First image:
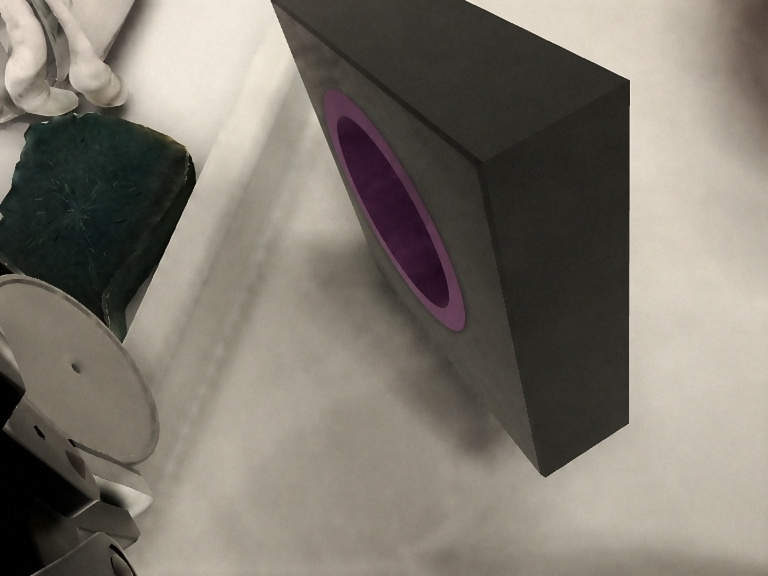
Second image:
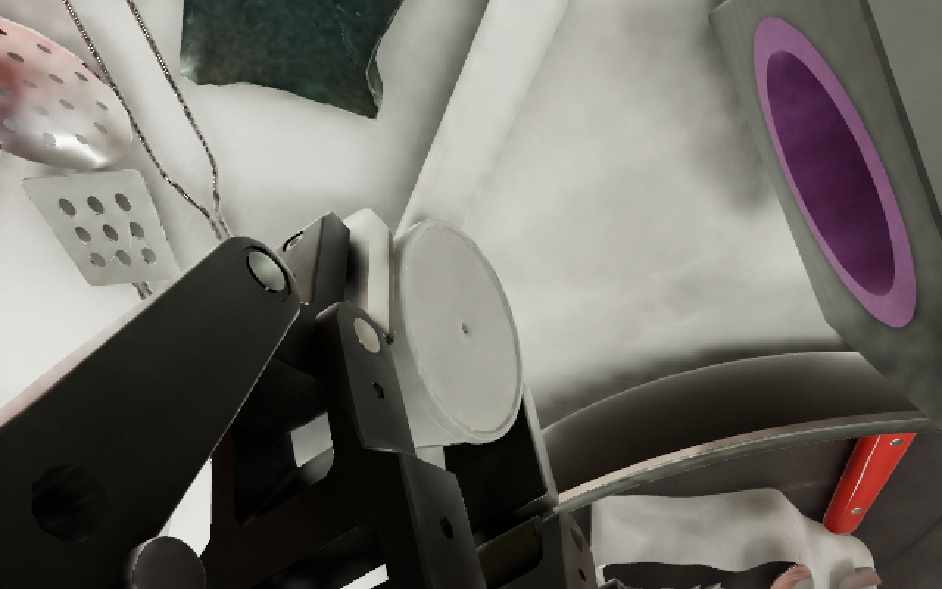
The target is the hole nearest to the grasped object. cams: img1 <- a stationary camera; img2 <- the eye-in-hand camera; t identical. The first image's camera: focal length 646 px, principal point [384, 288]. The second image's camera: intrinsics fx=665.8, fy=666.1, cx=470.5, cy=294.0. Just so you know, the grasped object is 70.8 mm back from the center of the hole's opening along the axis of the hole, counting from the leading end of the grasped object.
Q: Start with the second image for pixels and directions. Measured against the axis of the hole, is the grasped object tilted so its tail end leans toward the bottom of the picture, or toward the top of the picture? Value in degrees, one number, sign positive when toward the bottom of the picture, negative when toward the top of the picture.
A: -5

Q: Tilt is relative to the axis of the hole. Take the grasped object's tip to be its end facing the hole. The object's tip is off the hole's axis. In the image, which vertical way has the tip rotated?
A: Down

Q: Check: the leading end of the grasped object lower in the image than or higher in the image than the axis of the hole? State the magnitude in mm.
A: 1 mm lower

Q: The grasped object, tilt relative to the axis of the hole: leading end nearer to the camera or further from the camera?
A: Nearer

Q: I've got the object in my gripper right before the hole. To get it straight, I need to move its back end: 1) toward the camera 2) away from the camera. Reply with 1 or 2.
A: 1

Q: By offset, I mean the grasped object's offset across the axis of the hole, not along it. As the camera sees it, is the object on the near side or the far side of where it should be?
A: the near side

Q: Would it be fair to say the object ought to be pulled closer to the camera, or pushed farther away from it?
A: pushed
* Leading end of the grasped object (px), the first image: [80, 365]
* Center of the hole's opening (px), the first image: [390, 215]
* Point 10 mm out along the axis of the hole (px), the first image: [351, 237]
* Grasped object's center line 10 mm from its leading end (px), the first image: [41, 394]
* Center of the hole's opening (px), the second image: [823, 174]
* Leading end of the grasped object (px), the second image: [470, 326]
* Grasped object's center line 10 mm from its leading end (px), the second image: [429, 339]
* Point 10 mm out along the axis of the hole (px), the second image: [768, 198]
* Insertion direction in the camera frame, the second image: [0.88, -0.38, -0.27]
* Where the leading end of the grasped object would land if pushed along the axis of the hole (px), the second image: [832, 175]
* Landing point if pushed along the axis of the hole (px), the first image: [383, 197]
